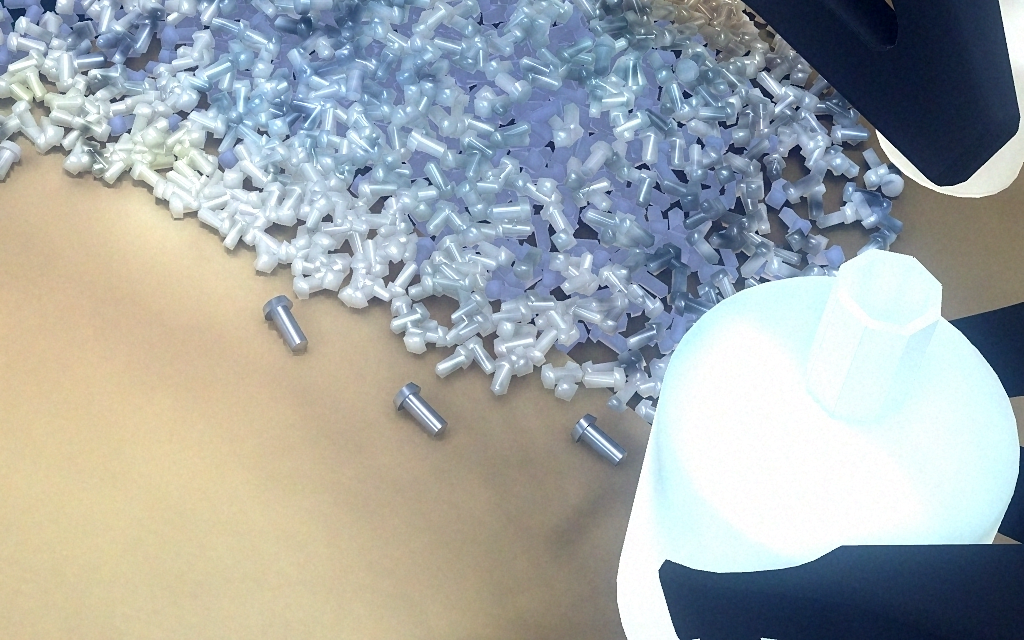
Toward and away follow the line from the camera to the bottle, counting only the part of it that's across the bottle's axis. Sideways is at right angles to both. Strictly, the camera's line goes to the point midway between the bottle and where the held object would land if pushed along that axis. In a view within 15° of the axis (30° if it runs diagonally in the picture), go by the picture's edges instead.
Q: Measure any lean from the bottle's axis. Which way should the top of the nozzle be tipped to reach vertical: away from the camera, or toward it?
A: toward

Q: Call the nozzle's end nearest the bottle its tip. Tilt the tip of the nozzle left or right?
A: Right

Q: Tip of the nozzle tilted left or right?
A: Left

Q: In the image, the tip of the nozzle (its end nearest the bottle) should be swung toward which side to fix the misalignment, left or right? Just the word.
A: right

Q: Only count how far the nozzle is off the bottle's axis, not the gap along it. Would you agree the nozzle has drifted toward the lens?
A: No
